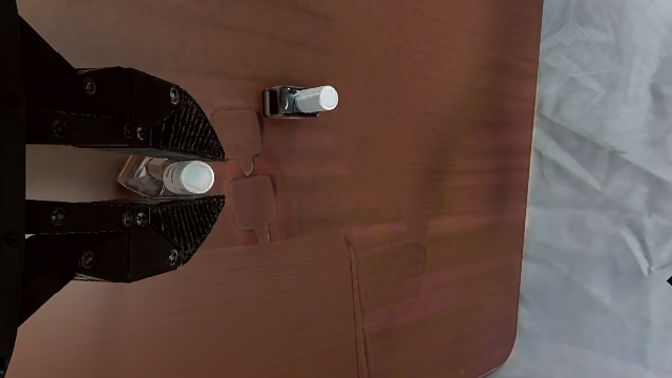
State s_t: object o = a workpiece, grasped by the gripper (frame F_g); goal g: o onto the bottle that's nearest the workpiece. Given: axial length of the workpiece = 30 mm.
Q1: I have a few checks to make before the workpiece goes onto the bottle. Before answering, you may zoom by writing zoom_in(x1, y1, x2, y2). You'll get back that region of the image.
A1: zoom_in(120, 120, 230, 230)
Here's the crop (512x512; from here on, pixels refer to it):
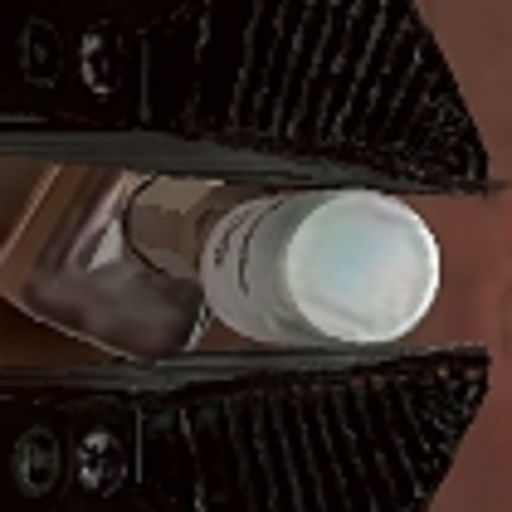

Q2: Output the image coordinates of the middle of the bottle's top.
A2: (237, 236)

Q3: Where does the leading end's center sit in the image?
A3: (278, 270)

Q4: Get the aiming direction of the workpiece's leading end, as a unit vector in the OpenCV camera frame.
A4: [-0.60, -0.02, 0.80]

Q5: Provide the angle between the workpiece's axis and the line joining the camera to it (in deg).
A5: 14.8°

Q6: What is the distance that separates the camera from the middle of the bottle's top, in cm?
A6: 22.0 cm

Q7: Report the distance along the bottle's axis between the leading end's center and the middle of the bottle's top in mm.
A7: Hard to tell when looking along the axis: roughly 0 to 20 mm. A side view would settle it.

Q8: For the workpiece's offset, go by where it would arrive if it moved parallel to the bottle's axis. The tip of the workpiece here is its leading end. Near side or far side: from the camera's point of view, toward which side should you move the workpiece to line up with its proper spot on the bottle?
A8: Near side

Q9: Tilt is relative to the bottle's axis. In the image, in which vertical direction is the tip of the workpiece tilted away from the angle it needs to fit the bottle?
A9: Down

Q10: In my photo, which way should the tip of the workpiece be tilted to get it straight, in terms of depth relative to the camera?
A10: Toward the camera

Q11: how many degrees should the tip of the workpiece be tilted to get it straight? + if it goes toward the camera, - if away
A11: +1.7°

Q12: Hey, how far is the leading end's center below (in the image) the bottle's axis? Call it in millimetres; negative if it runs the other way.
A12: 2.6

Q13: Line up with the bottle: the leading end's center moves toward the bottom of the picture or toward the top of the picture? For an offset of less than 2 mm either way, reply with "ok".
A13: Up

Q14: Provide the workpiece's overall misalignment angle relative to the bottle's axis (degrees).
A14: 4.8°
